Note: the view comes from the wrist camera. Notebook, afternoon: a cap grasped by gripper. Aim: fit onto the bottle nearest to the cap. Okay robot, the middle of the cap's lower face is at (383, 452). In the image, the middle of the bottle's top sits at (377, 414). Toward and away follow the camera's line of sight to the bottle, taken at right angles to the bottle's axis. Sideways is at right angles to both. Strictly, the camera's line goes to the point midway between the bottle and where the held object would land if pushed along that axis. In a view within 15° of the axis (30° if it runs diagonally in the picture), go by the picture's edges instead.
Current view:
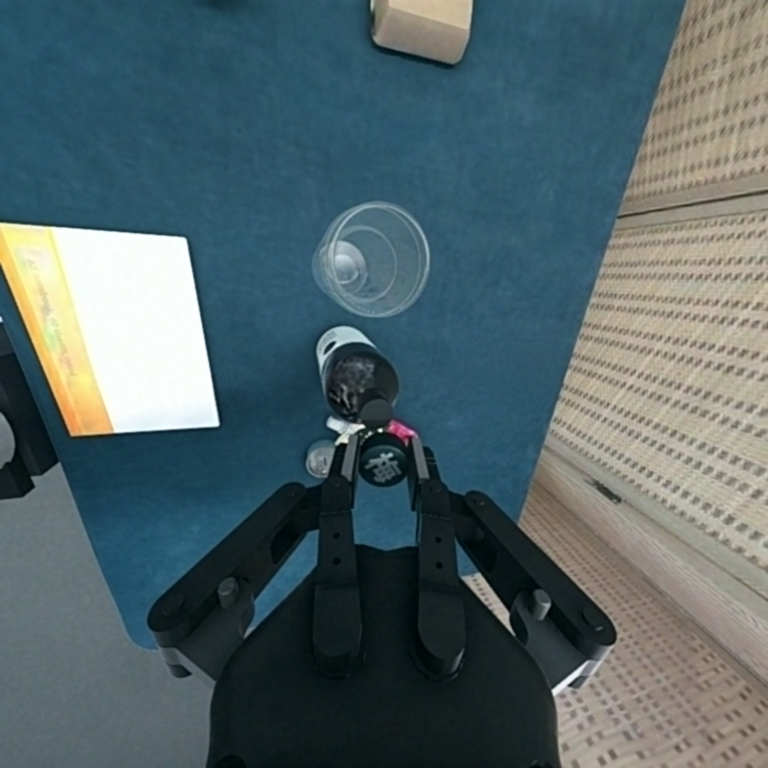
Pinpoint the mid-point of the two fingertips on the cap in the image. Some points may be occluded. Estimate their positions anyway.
(383, 454)
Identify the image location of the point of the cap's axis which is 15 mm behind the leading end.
(383, 467)
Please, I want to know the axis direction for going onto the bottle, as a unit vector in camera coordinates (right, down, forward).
[-0.27, -0.36, 0.90]
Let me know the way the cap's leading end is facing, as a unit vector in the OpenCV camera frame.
[-0.01, -0.36, 0.93]
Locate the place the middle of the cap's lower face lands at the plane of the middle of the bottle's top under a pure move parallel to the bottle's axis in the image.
(373, 429)
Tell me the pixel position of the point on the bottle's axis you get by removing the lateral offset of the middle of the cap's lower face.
(388, 436)
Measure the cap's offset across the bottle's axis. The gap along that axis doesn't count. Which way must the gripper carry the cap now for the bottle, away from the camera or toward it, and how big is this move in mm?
Toward the camera, 9.1 mm.
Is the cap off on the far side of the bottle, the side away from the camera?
Yes
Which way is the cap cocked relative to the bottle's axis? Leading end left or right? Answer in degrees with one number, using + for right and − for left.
14
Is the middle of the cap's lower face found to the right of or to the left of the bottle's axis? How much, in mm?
Left, 7.0 mm
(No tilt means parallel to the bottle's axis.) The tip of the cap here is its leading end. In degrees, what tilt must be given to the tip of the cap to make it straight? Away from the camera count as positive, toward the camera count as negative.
-6°
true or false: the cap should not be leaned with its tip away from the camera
true
